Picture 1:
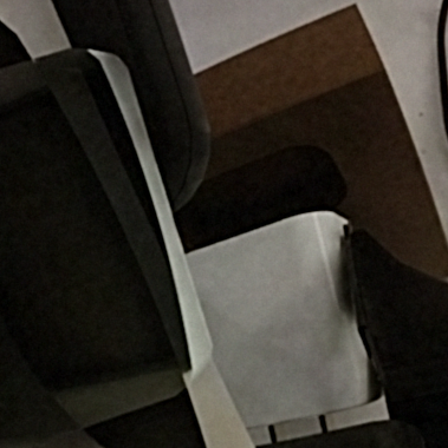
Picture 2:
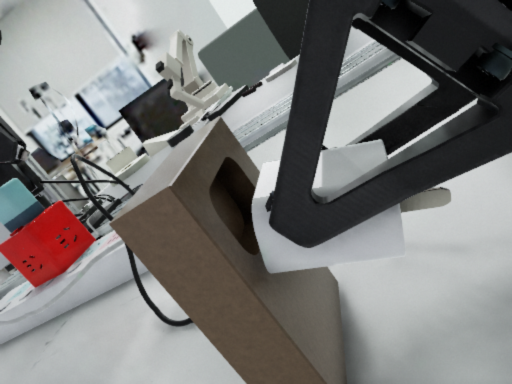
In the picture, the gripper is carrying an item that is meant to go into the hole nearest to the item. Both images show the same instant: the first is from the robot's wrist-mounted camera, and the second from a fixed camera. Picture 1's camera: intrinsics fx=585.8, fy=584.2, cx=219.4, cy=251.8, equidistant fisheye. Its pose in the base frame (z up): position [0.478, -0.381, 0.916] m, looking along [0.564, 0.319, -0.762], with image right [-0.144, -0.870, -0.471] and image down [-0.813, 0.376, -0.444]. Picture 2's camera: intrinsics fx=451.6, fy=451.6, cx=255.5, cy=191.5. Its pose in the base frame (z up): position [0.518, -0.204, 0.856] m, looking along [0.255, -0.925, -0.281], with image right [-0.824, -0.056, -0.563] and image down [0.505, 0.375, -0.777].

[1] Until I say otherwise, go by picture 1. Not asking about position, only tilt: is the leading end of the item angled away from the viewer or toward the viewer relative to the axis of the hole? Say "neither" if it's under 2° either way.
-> Toward

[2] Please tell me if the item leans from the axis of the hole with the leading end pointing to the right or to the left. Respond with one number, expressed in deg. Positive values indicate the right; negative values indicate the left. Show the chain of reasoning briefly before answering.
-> Leading end at [259, 243]
30 mm back along its center line: [288, 365]
If it were straight, that would be at [276, 358]
The difference has a component of 11.5 px to the right
At about 4.44 px/mm, that's 11.5 / 4.44 = 2.6 mm
Its back end leans asin(2.6 / 30) = 5° that way, so its leading end points to the left
Answer: -5

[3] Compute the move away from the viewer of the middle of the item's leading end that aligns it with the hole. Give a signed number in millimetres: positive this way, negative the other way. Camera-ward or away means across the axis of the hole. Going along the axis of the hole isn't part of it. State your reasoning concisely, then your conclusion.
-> Picture 1: leading end at [259, 243], hole at [254, 202]
Picture 2: leading end at [267, 213], hole at [241, 202]
Let g be the gap along the axis, d the offset away from picture 1's camera, and s the offset to the right in picture 1
s ≈ -0.3 mm
In picture 1 it looks 10.0 mm out along the axis: 0.8 g + 0.6 d = 10.0
In picture 2 it looks 8.0 mm across the axis (down is positive): 1.0 d + 0.05 s = 8.0
Solving: g = 6.5 mm, d = 8.0 mm
Answer: -8.0

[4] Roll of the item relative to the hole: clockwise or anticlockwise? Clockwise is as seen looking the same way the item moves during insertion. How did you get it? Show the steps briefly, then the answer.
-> Across its leading end, its midline runs from [186, 268] to [340, 216]
Matched to the hole, that would run from [183, 268] to [342, 217]
So it's rolled about 4° anticlockwise
Answer: Anticlockwise
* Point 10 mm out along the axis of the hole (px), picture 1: [259, 237]
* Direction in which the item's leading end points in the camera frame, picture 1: [-0.21, -0.95, 0.23]
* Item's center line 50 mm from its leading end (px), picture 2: [419, 189]
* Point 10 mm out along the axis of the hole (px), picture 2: [264, 188]
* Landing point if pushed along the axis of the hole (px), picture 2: [252, 222]
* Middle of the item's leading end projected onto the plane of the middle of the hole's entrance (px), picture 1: [256, 222]

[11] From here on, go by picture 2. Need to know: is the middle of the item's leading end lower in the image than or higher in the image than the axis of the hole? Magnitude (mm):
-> Lower, 8.1 mm
